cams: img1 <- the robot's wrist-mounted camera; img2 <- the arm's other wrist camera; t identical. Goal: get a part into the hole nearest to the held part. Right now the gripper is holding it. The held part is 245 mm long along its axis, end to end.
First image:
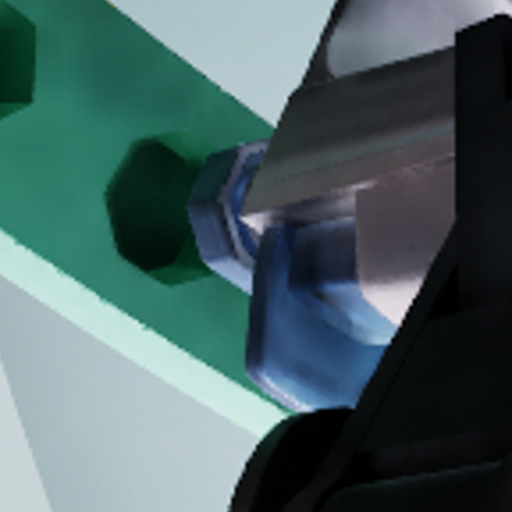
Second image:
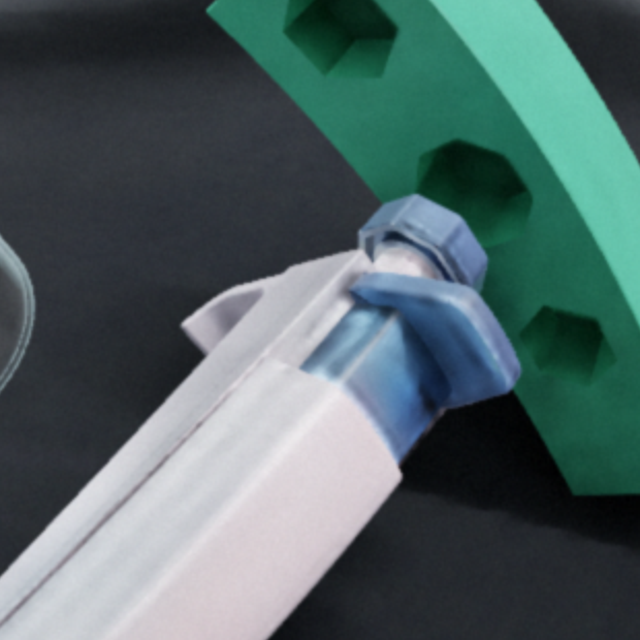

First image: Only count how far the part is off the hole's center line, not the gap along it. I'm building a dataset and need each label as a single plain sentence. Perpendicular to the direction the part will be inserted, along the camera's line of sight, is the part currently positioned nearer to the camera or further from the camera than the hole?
It is positioned further from the camera.

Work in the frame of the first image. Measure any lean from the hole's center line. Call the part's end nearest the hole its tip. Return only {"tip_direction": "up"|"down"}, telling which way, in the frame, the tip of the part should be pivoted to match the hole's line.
{"tip_direction": "up"}

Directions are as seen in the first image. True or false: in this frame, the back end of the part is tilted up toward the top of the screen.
True

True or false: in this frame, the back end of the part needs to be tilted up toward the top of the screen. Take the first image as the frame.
False

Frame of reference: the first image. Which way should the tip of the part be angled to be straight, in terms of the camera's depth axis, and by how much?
Away from the camera, 8.0°

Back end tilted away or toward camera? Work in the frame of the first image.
away

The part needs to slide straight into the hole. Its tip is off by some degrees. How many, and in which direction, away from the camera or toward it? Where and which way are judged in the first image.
8.0 degrees, toward the camera.
